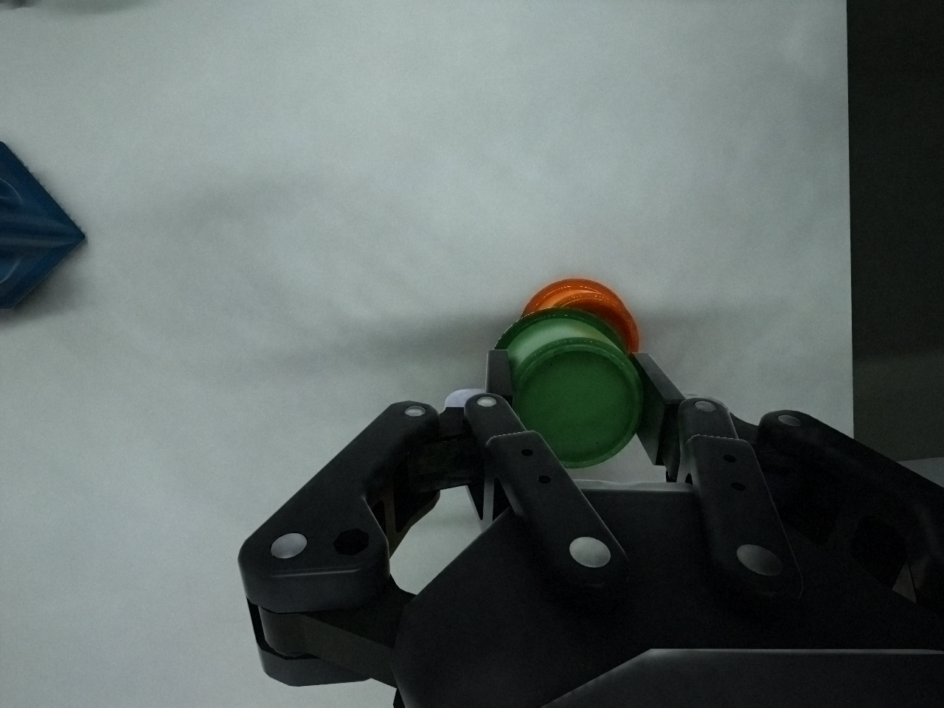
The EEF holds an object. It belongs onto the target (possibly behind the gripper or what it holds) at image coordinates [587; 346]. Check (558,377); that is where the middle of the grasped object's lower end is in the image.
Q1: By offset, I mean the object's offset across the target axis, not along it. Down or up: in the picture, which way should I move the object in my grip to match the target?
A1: up
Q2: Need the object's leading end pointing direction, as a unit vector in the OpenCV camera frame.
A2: [0.02, -0.21, 0.98]
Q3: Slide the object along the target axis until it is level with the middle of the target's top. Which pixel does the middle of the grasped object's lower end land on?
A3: (557,375)
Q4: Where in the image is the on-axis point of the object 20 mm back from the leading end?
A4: (567,392)
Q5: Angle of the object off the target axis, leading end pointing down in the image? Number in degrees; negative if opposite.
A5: -3
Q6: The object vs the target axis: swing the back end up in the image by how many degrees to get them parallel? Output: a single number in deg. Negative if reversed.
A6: 3
